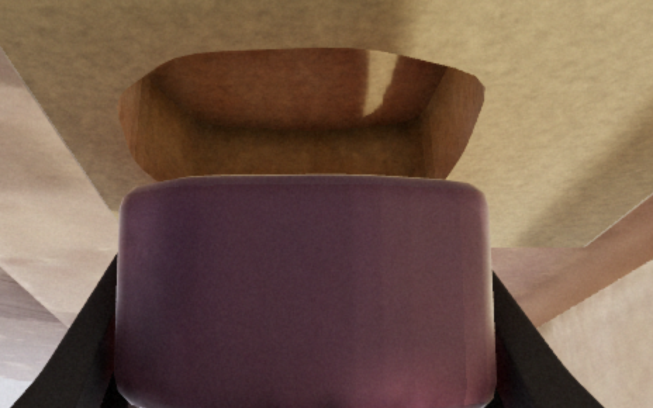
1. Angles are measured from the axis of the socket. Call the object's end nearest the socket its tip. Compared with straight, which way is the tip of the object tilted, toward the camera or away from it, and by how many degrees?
Toward the camera, 16°

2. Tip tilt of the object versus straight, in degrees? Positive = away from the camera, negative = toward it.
-16°

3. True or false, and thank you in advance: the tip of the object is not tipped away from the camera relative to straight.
True

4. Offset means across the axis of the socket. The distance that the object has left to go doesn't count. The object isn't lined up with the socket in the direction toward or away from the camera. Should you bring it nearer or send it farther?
Nearer

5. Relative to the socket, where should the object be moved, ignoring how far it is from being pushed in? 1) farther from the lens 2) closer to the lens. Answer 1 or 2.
2
